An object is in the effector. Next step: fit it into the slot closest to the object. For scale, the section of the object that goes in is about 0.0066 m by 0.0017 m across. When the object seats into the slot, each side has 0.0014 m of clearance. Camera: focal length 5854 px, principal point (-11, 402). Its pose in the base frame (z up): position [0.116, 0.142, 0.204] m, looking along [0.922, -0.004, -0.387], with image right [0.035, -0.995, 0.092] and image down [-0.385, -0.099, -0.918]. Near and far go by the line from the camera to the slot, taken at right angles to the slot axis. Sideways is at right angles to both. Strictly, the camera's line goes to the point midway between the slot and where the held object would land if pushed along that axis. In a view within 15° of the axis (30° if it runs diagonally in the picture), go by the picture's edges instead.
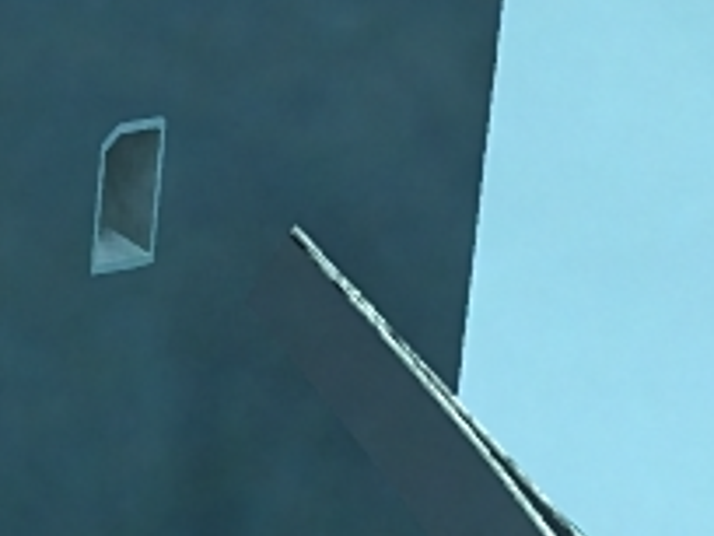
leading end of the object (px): (269, 260)
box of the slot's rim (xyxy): [96, 126, 160, 263]
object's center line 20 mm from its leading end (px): (432, 469)
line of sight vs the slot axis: 41 deg
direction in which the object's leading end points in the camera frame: [-0.49, -0.68, 0.55]
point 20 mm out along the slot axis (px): (299, 302)
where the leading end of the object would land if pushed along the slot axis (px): (128, 173)

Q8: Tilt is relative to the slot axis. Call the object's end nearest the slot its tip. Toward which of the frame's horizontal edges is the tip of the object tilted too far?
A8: Toward the top edge

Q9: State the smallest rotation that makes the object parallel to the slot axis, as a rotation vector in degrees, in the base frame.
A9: [-12, 17, -1]

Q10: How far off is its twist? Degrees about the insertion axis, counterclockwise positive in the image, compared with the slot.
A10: -15

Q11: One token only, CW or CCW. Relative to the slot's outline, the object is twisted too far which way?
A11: CW

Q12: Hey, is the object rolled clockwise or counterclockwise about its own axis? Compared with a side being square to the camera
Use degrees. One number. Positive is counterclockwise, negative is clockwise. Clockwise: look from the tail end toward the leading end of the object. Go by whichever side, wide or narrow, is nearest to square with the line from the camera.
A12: 32

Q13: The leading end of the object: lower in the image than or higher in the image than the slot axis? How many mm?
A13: higher, 1 mm

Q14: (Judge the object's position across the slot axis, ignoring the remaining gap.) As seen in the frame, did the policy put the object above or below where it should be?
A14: Above

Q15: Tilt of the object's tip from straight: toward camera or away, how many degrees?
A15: Toward, 13°

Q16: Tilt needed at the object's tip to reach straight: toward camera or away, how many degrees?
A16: Away, 13°
